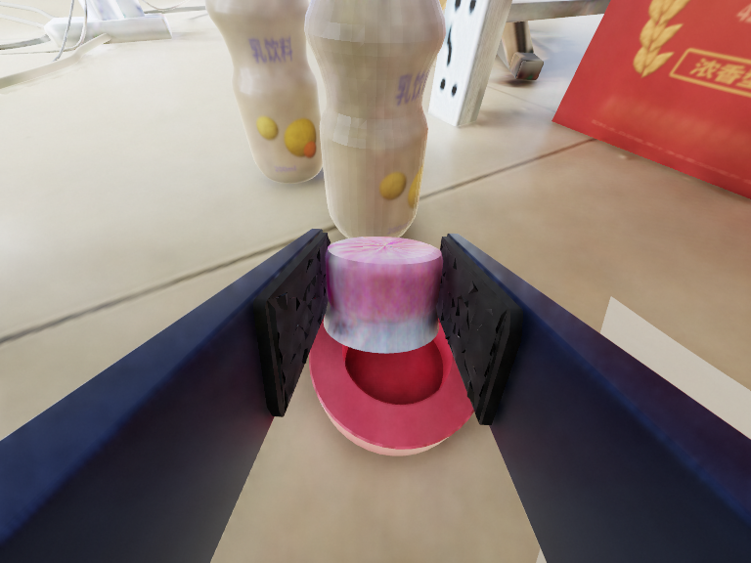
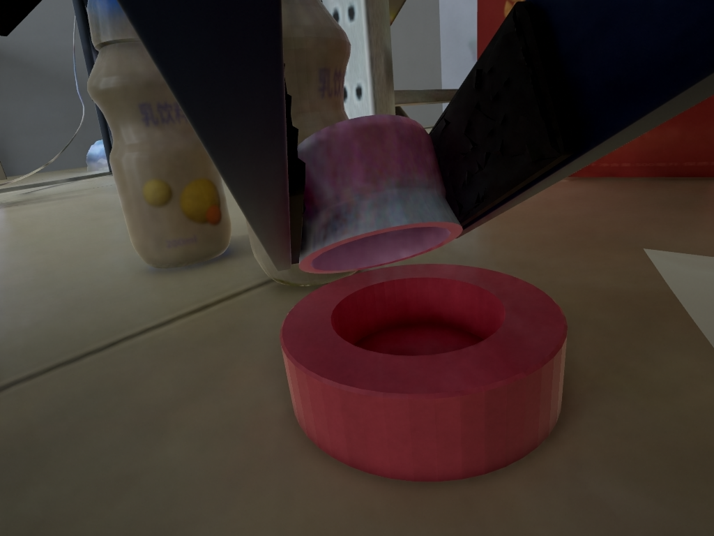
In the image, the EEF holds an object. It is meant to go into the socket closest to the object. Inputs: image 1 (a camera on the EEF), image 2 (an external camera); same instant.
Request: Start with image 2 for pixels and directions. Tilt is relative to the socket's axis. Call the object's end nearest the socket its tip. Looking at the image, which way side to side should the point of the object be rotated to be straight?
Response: Left
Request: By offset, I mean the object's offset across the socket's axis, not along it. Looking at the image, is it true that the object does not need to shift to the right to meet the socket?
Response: No
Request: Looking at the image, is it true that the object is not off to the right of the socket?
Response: Yes
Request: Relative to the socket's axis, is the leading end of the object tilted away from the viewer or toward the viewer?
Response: toward
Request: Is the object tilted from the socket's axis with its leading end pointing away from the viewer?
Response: no
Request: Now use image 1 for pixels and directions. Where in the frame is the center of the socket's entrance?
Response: (397, 346)
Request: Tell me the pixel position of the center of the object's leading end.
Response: (381, 318)
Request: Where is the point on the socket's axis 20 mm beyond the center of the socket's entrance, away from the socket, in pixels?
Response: (402, 318)
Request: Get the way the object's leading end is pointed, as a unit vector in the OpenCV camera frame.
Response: [-0.04, 0.94, 0.35]
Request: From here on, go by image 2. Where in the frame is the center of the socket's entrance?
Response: (414, 308)
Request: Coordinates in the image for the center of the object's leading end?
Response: (380, 251)
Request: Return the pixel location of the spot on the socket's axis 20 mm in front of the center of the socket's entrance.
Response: (409, 230)
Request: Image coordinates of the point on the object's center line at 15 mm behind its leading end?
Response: (366, 192)
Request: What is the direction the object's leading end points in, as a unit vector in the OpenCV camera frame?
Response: [0.21, 0.96, -0.18]
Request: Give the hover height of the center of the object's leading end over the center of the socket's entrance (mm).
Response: 15.4
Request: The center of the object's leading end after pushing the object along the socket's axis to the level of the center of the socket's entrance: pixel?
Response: (385, 310)
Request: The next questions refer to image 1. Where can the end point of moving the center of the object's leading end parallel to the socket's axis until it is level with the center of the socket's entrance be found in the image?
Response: (379, 339)
